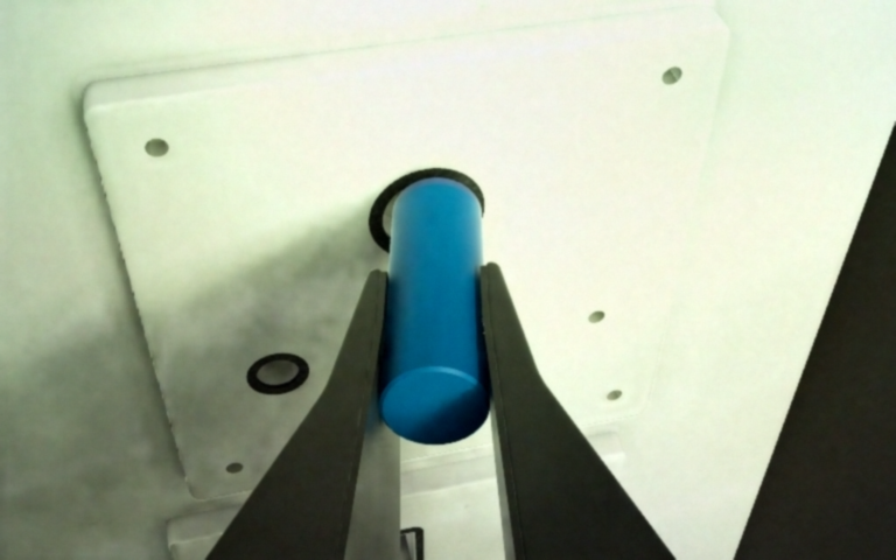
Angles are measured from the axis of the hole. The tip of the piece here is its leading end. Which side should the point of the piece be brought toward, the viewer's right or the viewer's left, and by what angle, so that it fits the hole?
The viewer's left, 11°
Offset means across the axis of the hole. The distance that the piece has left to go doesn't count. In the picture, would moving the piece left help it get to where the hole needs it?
Yes
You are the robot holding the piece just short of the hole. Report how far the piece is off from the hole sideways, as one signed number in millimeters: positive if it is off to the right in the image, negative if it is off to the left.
+2 mm
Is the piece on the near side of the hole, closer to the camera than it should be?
Yes
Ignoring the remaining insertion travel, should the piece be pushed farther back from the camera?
Yes.
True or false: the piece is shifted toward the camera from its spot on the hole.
True
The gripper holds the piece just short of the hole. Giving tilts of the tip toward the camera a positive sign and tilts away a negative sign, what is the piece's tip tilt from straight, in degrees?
-9°
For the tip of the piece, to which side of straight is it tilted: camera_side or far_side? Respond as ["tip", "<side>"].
["tip", "far_side"]
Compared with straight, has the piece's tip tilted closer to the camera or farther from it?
Farther from the camera.
